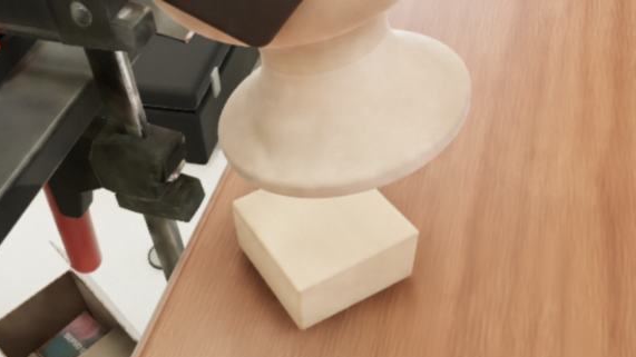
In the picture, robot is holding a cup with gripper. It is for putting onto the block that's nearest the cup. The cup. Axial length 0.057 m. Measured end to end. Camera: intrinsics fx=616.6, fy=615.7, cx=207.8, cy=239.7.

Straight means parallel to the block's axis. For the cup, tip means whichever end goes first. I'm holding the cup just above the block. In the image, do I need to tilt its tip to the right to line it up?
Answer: No
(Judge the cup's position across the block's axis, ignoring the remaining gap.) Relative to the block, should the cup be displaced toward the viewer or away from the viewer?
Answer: Away from the viewer
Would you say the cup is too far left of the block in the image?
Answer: No
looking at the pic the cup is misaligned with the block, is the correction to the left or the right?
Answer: to the left
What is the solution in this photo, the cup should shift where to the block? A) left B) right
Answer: A
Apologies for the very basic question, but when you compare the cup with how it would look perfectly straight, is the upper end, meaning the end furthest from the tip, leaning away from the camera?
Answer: Yes
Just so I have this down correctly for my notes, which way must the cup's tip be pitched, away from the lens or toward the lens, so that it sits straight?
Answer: Away
